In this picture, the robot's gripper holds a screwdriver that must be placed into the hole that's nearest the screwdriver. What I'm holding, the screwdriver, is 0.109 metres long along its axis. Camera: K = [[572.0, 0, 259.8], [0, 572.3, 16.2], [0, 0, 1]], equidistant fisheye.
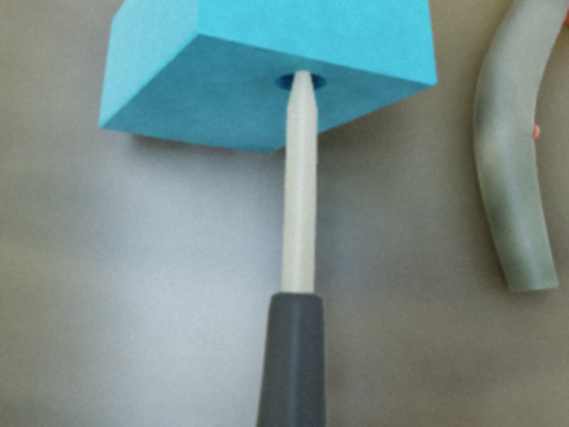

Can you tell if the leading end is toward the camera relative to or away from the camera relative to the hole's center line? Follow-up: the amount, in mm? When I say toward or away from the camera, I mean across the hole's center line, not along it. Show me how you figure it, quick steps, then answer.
Leading end at (302, 73), hole at (300, 82)
Gap along the axis ≈ 0.7 mm
Pushed straight in, it lands at (302, 68)
Its miss has a component of 13.7 px toward the camera
Scale that way ≈ 2.08 px/mm
Offset = 13.7 / 2.08 = 6.6 mm
So: toward, 6.6 mm
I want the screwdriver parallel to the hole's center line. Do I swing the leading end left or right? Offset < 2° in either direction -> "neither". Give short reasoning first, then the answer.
Leading end at (302, 73)
50 mm back along its center line: (293, 394)
If it were straight, that would be at (300, 396)
The difference has a component of 7.3 px left
At about 6.98 px/mm, that's 7.3 / 6.98 = 1.0 mm
Its tail end leans asin(1.0 / 50) = 1° that way, so its leading end points right
So: neither
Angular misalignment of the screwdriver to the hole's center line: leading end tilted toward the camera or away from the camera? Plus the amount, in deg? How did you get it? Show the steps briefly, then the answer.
Leading end at (302, 73)
50 mm back along its center line: (293, 394)
If it were straight, that would be at (300, 396)
The difference has a component of 2.0 px away from the camera
At about 1.33 px/mm, that's 2.0 / 1.33 = 1.5 mm
Its tail end leans asin(1.5 / 50) = 2° that way, so its leading end points toward the camera
So: toward, 2°
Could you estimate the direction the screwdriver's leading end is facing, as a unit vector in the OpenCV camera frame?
[0.04, -0.91, 0.41]
